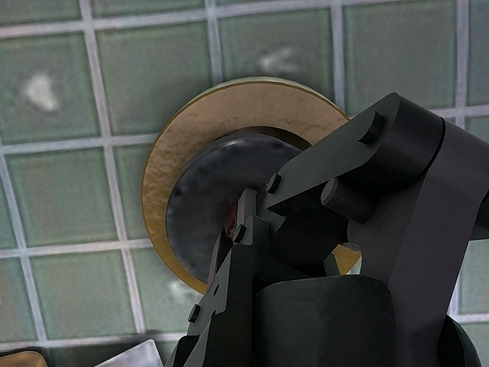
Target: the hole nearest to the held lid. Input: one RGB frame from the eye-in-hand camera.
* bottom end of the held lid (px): (245,201)
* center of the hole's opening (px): (259,202)
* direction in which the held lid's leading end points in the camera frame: [-0.13, -0.40, 0.91]
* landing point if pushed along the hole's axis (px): (246,195)
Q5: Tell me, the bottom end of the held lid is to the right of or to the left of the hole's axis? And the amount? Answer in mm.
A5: left, 5 mm
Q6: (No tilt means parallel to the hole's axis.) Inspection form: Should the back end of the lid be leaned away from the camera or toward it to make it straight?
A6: The back end should be leaned 6.8° toward the camera.
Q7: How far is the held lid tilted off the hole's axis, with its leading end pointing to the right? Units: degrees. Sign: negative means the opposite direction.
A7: -9.1
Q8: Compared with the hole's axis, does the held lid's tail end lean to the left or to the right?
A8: right
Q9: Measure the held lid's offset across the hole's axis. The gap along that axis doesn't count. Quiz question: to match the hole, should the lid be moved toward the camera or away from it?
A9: Away from it
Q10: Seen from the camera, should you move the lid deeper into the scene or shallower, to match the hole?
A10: Deeper
